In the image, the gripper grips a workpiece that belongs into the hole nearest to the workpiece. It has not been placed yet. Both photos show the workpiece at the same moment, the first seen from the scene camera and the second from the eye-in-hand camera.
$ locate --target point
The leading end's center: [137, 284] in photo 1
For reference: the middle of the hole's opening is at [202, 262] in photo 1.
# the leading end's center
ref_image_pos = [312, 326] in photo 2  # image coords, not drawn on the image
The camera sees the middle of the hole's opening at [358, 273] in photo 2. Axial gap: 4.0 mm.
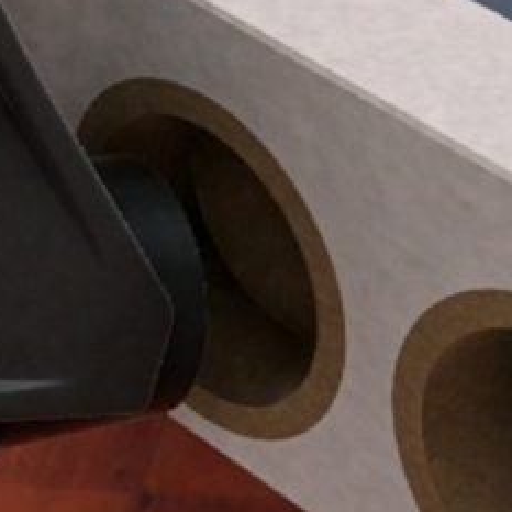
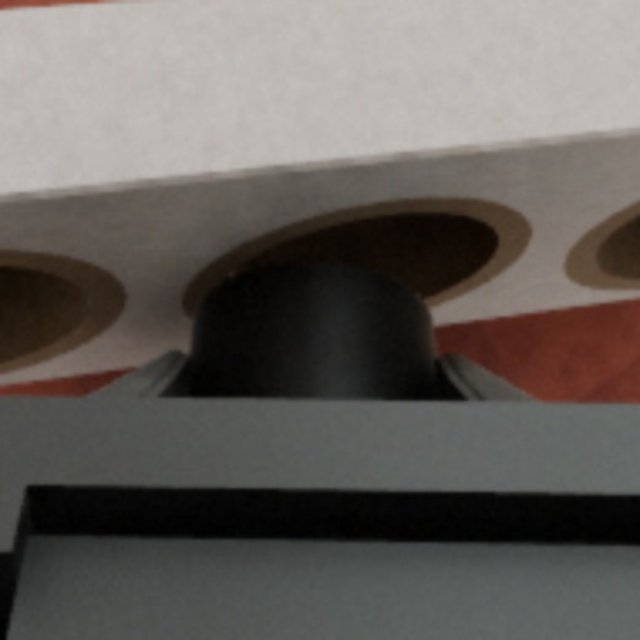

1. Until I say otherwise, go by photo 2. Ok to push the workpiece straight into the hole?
Not yet. Tilt the workpiece's tail end 10° right and 13° to the far side, pivoting on its leading end. Move the workpiece 6.6 mm right and 2.6 mm to the near side. Then slide it straight in.
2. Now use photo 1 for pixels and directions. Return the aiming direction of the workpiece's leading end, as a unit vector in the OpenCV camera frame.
[0.85, -0.14, 0.51]
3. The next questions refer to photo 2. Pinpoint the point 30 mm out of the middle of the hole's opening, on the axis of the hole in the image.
[420, 556]
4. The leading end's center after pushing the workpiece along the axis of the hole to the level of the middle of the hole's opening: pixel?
[306, 292]
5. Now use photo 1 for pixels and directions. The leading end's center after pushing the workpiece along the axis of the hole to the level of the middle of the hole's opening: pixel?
[164, 269]
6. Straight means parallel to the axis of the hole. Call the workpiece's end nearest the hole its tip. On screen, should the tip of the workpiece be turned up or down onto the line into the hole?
up
